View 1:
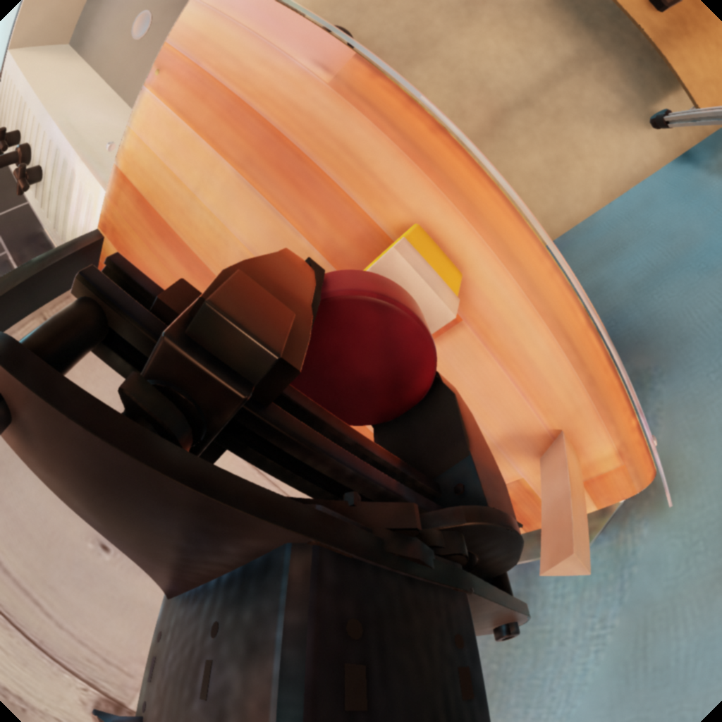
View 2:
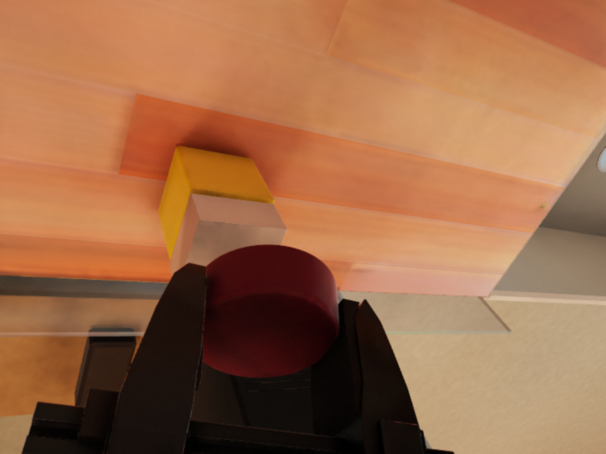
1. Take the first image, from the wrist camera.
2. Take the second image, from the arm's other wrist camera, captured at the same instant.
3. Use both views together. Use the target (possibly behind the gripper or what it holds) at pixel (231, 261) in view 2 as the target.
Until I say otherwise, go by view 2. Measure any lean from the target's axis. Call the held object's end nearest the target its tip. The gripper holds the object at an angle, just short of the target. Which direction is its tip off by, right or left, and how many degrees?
Right, 17 degrees

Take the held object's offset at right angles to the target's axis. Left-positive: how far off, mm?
-6.0 mm

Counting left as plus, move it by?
6.0 mm

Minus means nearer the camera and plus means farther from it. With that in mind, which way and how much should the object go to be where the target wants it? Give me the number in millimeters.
+1.8 mm

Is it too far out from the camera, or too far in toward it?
Too far in toward the camera, 1.8 mm.

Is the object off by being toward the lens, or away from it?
Toward the lens, 1.8 mm.
